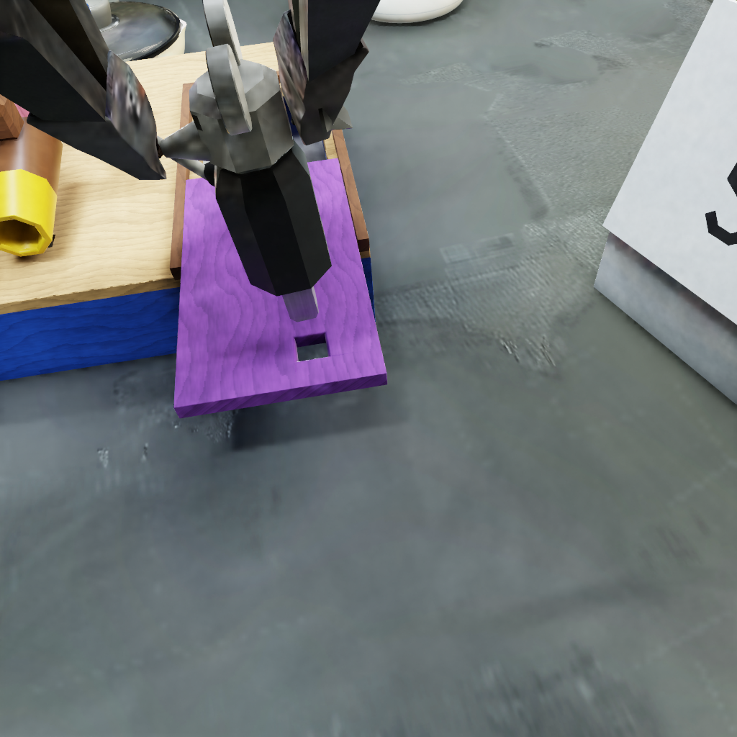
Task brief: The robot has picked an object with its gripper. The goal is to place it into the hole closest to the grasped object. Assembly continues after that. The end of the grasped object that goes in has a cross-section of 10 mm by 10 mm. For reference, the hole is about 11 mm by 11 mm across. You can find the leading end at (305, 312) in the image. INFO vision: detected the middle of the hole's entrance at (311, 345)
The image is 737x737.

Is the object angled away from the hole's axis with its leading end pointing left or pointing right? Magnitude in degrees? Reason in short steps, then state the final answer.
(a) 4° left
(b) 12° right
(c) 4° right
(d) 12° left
Leading end at (305, 312)
50 mm back along its center line: (268, 198)
If it were straight, that would be at (280, 190)
The difference has a component of 13.5 px left
At about 3.52 px/mm, that's 13.5 / 3.52 = 3.8 mm
Its upper end leans asin(3.8 / 50) = 4° that way, so its leading end points right
Answer: c

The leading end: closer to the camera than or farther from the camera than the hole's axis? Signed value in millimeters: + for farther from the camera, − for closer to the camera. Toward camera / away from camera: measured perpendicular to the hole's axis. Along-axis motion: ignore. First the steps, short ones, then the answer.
Leading end at (305, 312), hole at (311, 345)
Gap along the axis ≈ 12.2 mm
Pushed straight in, it lands at (310, 336)
Its miss has a component of 9.4 px farther from the camera
Scale that way ≈ 2.03 px/mm
Offset = 9.4 / 2.03 = 4.6 mm
Answer: +4.6
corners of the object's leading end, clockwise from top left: (292, 307), (315, 301), (318, 318), (295, 324)
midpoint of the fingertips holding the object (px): (233, 153)
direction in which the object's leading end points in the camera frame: [0.13, 0.58, 0.81]
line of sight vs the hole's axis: 42°
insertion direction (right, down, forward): [0.06, 0.64, 0.77]
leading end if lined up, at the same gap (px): (306, 322)
